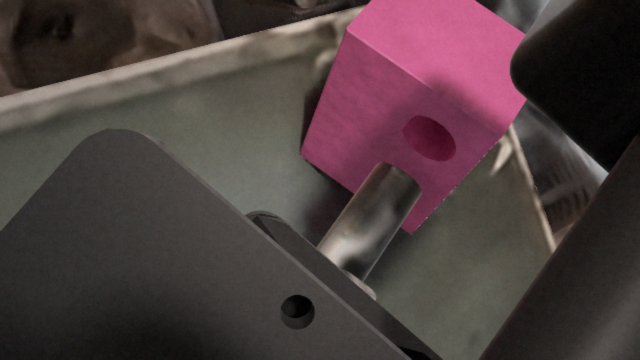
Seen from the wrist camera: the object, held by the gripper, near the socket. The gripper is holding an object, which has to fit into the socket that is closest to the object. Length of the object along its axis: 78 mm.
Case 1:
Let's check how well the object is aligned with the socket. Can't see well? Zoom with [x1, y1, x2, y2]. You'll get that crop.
[260, 80, 510, 330]
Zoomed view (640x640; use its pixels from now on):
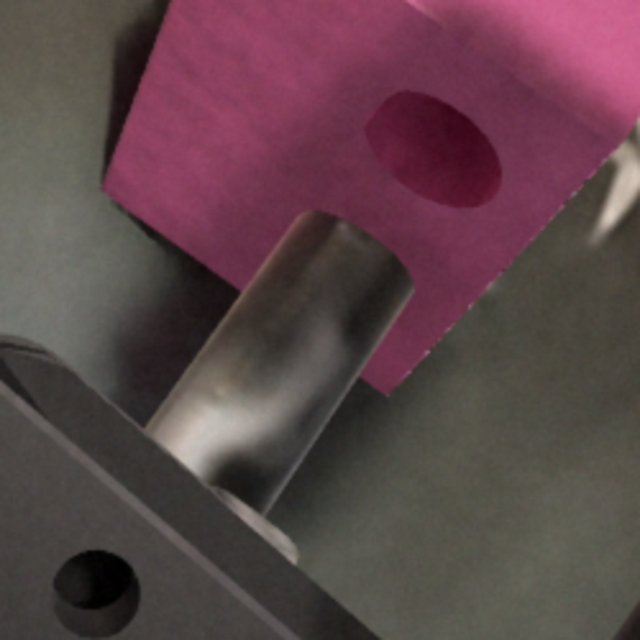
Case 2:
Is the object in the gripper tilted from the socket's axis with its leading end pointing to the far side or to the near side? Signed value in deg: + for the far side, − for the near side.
-8.8
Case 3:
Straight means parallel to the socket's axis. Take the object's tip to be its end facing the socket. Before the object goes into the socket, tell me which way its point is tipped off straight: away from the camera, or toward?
Toward
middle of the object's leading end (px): (355, 252)
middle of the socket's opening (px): (431, 150)
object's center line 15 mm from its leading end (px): (284, 354)
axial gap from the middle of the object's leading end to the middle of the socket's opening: 18.0 mm
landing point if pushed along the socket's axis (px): (431, 148)
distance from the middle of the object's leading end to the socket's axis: 0.4 mm
